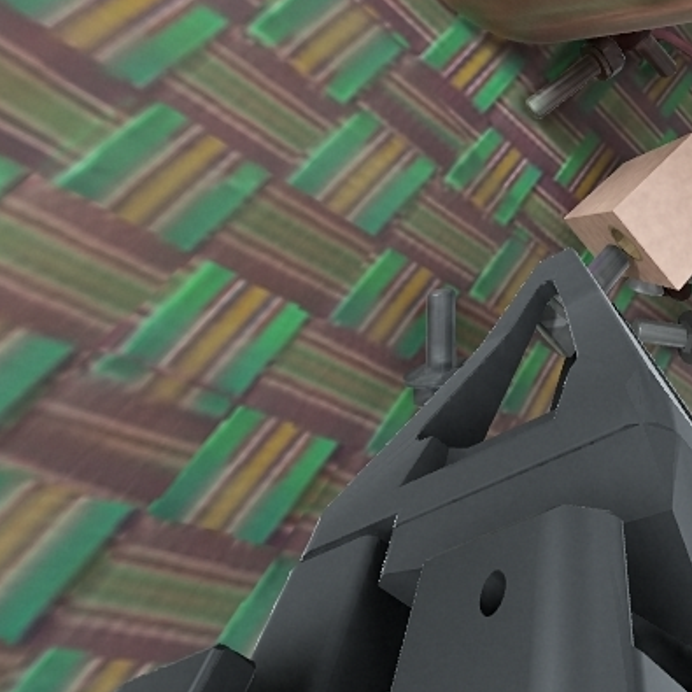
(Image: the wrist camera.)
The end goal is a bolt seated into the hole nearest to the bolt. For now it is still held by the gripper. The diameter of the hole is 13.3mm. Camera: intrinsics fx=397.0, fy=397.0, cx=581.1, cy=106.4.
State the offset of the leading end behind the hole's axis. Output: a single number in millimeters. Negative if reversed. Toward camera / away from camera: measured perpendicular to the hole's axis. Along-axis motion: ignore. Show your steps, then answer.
Leading end at (619, 252), hole at (624, 243)
Gap along the axis ≈ 1.5 mm
Pushed straight in, it lands at (622, 249)
Its miss has a component of 5.7 px away from the viewer
Scale that way ≈ 0.76 px/mm
Offset = 5.7 / 0.76 = 7.5 mm
Final answer: 7.5

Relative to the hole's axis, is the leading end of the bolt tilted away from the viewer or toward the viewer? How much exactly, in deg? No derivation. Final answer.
away, 4 deg

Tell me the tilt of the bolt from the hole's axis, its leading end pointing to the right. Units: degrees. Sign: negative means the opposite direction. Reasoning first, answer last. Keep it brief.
Leading end at (619, 252)
30 mm back along its center line: (561, 322)
If it were straight, that would be at (556, 318)
The difference has a component of 5.9 px to the right
At about 3.29 px/mm, that's 5.9 / 3.29 = 1.8 mm
Its back end leans asin(1.8 / 30) = 3° that way, so its leading end points to the left
Final answer: -3

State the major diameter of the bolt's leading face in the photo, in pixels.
30 px

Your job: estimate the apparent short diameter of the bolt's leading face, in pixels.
9 px

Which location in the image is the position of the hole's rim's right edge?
(638, 258)

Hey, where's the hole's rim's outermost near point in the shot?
(628, 239)

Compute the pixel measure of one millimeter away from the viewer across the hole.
0.8

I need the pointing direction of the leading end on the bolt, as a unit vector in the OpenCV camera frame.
[0.67, -0.57, 0.48]
